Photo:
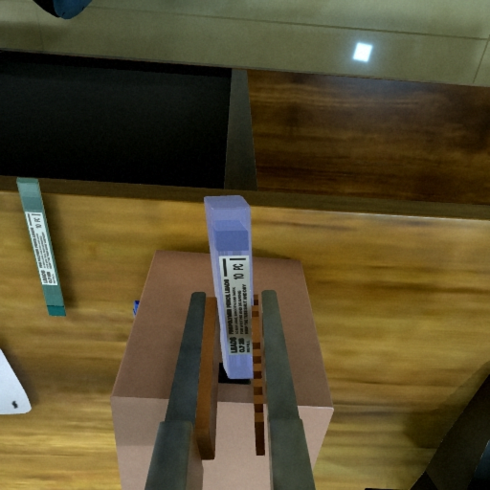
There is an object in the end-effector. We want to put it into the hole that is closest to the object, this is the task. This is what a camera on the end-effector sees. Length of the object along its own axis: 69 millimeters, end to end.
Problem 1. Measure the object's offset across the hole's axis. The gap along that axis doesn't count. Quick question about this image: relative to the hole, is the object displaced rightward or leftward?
It's displaced rightward.
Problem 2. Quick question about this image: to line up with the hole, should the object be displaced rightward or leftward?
It should be displaced leftward.
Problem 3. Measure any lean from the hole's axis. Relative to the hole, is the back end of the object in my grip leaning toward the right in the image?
No
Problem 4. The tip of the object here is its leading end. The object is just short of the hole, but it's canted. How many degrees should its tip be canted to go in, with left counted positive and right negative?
+7°
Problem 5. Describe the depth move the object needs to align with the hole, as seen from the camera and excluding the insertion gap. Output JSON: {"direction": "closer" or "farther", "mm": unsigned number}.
{"direction": "farther", "mm": 2.5}
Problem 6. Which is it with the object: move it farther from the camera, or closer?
Move it farther from the camera, 2.5 mm.
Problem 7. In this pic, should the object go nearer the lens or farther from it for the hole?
Farther
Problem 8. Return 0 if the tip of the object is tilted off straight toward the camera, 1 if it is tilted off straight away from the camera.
1
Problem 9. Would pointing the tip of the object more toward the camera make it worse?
No
